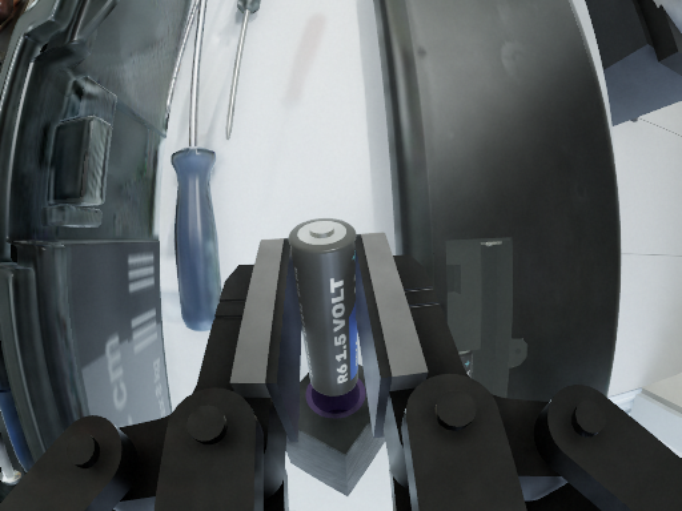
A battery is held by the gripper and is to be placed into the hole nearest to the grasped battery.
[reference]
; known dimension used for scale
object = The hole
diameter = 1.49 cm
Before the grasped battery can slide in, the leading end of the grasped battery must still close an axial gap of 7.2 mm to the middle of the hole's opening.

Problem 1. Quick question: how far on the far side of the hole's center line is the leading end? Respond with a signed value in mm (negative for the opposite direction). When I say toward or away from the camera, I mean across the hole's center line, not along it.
+1
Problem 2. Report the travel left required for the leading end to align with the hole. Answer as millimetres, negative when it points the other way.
0
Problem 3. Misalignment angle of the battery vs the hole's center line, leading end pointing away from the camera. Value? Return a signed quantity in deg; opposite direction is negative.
0
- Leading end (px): (334, 378)
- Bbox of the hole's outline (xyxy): [311, 374, 359, 413]
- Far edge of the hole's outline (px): (334, 374)
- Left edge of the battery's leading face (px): (310, 379)
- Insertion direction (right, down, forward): [0.03, 0.84, 0.54]
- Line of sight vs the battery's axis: 37 degrees
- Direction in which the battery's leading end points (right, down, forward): [0.04, 0.84, 0.54]
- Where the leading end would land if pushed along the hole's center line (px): (335, 391)
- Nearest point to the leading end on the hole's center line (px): (334, 379)
